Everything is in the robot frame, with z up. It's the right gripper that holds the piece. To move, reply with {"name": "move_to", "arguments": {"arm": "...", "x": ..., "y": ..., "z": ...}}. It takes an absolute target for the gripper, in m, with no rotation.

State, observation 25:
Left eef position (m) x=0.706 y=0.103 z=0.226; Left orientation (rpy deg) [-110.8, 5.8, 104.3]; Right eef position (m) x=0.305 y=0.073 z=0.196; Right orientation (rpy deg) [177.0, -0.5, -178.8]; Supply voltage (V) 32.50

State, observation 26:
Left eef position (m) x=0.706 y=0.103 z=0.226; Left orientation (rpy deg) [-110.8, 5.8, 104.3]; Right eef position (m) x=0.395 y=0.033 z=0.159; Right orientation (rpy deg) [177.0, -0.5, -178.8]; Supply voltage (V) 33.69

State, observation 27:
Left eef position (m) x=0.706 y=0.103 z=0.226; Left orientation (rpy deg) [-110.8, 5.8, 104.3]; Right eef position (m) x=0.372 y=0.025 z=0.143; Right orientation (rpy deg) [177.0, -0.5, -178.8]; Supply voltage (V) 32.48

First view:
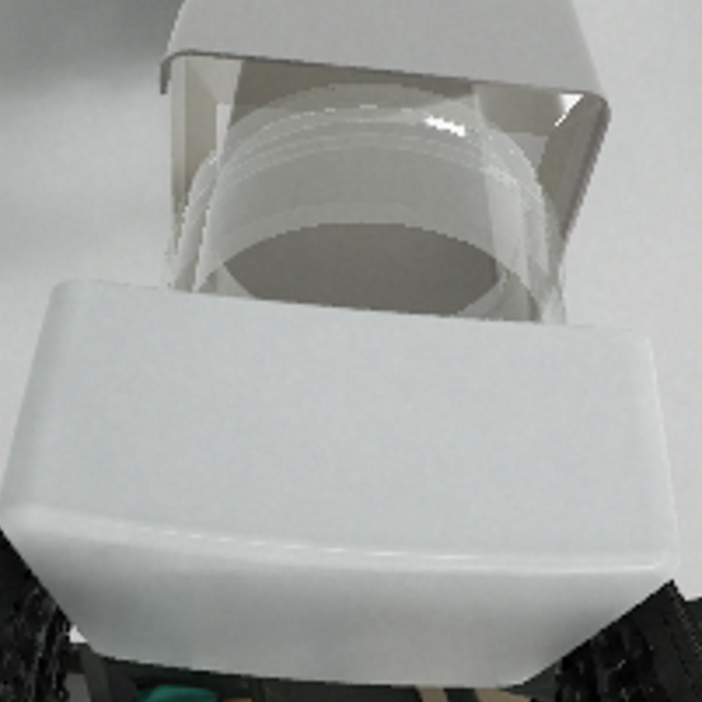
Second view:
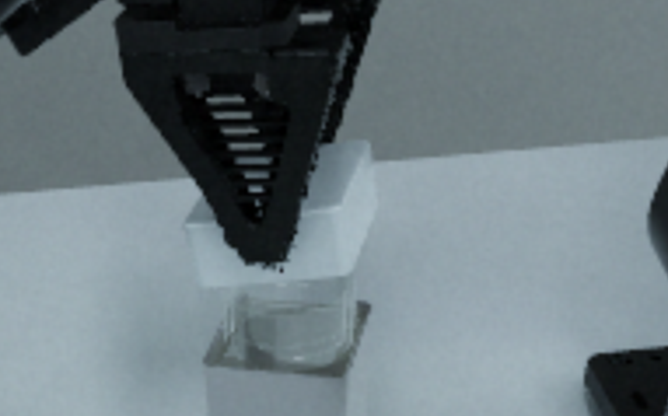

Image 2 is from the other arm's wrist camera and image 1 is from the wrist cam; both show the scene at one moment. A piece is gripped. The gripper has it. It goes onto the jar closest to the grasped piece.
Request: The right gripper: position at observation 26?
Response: x=0.395 y=0.033 z=0.159

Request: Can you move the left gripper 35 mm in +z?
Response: {"name": "move_to", "arguments": {"arm": "left", "x": 0.706, "y": 0.103, "z": 0.261}}
